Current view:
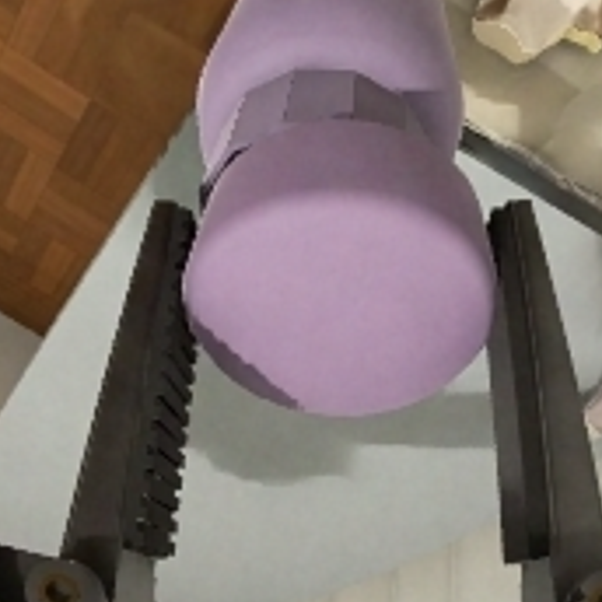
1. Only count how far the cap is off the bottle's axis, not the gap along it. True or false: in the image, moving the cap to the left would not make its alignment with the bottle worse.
True
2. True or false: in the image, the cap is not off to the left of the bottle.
True
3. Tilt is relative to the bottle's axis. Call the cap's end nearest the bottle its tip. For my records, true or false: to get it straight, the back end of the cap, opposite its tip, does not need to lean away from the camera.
False
